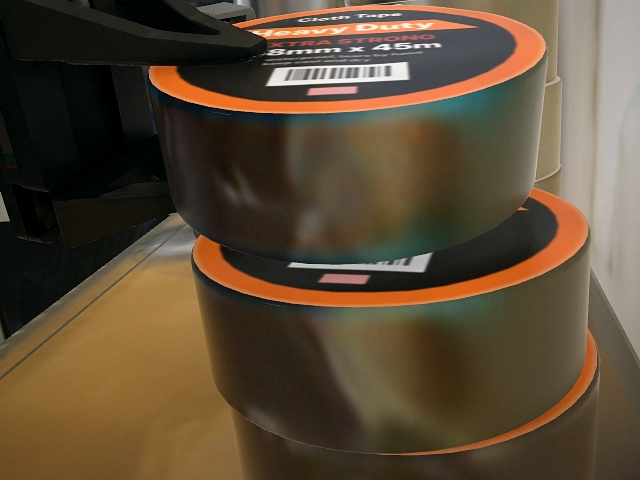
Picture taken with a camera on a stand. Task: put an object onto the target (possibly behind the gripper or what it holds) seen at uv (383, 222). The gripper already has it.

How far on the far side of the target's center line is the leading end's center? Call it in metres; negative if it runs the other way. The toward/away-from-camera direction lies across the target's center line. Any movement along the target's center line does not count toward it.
+0.021

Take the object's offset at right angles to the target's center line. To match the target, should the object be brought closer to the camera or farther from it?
Closer

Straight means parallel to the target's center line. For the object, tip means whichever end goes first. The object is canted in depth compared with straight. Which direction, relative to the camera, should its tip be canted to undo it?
Toward the camera

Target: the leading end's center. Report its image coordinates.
(349, 168)

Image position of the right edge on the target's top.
(579, 206)

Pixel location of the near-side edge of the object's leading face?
(351, 267)

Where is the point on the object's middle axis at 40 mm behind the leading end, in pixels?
(342, 60)

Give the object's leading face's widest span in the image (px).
362 px

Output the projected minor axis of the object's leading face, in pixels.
158 px

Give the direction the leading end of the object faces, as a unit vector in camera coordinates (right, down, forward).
[0.08, 0.86, 0.51]

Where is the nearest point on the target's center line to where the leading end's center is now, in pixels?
(380, 180)

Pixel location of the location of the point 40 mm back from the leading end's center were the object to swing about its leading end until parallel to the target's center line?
(339, 57)

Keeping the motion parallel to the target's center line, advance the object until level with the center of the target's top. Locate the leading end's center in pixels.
(352, 207)
